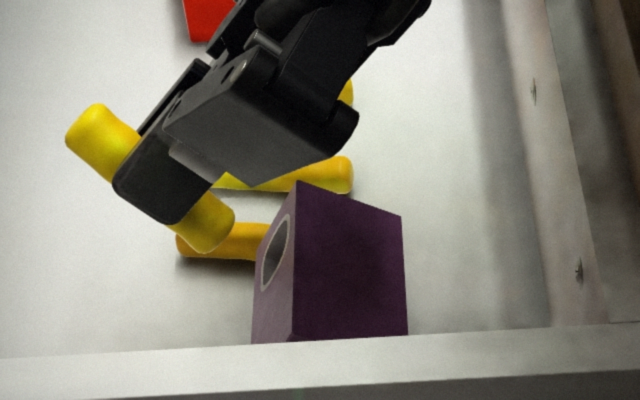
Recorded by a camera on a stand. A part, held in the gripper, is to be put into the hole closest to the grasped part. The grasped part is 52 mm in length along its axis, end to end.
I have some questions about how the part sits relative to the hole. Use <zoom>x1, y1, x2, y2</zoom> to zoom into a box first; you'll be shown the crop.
<zoom>30, 40, 360, 370</zoom>
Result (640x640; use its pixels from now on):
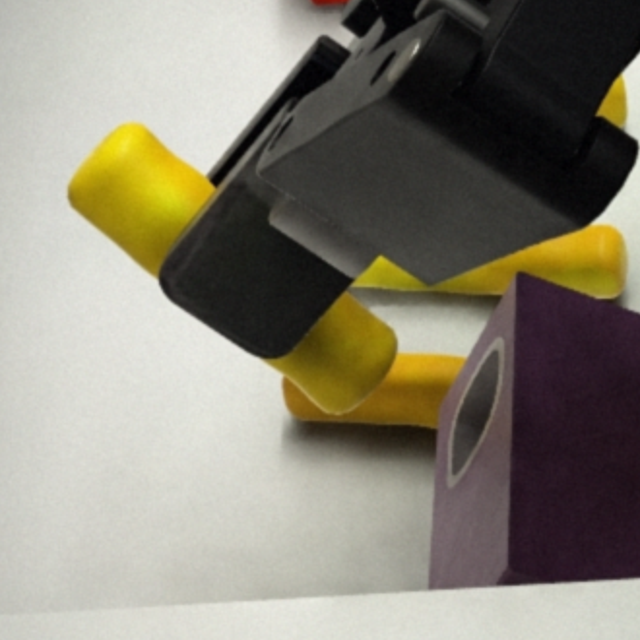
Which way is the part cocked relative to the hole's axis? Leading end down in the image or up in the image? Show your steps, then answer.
Leading end at (374, 382)
50 mm back along its center line: (104, 164)
If it were straight, that would be at (43, 270)
The difference has a component of 119.8 px up in the image
At about 7.12 px/mm, that's 119.8 / 7.12 = 16.8 mm
Its rear end leans asin(16.8 / 50) = 20° that way, so its leading end points down in the image
So: down
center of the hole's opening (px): (474, 412)
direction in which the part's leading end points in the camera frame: [0.74, 0.62, 0.27]
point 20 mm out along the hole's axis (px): (346, 368)
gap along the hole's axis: 14.7 mm
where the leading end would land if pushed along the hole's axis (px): (467, 414)
